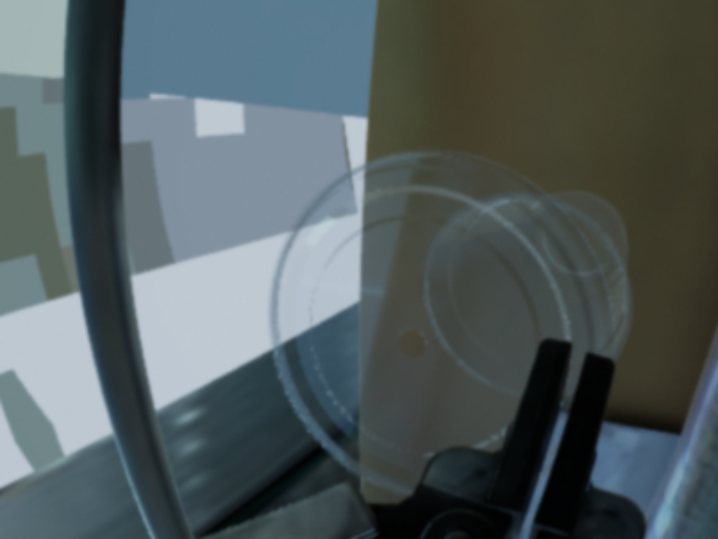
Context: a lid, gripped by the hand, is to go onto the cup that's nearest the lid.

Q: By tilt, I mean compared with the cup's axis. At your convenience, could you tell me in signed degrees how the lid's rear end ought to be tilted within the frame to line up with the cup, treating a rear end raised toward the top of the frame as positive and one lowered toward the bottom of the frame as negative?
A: -12°

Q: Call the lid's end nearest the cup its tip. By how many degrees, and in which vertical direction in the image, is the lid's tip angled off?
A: 12° down

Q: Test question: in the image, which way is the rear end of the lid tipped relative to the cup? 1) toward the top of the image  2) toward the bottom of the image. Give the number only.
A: 1

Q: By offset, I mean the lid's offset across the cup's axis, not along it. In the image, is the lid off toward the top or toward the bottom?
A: Top

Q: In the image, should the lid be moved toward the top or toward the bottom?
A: Bottom

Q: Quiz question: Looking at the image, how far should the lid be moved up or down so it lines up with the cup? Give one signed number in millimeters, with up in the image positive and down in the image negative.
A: -22 mm

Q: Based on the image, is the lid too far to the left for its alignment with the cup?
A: No

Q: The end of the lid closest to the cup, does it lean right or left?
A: It leans left.

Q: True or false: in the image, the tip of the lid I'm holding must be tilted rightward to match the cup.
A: True
